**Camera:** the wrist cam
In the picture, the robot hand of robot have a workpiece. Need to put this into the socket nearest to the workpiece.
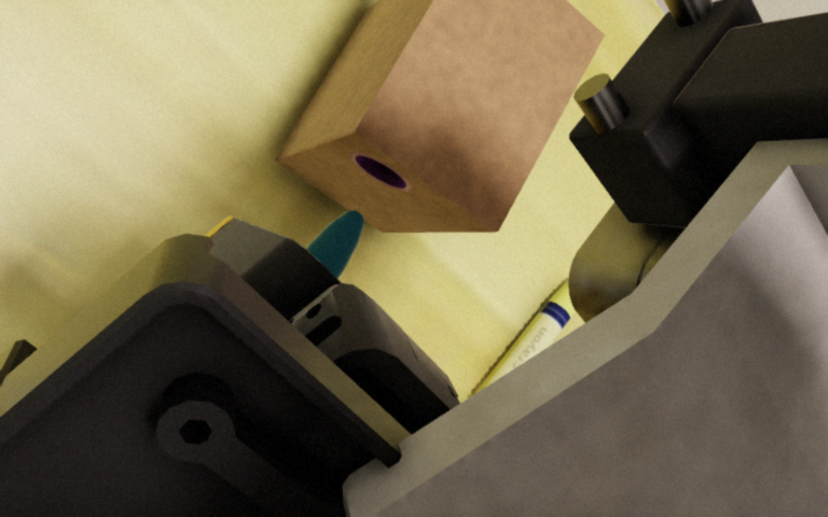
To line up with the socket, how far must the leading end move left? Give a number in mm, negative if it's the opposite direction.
0

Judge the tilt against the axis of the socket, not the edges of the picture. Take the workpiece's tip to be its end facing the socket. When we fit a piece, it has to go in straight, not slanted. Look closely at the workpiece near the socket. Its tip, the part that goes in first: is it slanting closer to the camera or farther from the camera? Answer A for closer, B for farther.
B

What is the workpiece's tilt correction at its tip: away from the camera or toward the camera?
The tip needs 12° toward the camera.

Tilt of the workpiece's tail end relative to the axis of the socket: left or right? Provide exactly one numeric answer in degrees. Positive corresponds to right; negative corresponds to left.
-5

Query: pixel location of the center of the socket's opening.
(380, 172)

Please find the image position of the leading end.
(357, 214)

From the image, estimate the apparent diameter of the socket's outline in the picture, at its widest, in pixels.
59 px

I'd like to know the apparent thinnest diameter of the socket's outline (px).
15 px

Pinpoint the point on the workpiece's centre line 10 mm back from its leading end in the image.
(333, 247)

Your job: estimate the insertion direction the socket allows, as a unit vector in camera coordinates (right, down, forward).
[0.48, -0.86, 0.19]

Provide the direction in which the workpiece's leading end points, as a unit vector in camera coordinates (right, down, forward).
[0.52, -0.77, 0.38]

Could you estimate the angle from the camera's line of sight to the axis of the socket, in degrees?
75°

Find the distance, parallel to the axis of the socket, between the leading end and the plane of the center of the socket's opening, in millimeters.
12 mm

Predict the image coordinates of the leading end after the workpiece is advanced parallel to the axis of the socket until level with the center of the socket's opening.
(382, 172)

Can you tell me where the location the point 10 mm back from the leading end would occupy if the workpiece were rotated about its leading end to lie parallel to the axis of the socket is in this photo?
(336, 251)

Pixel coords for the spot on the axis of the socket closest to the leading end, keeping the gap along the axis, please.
(356, 214)
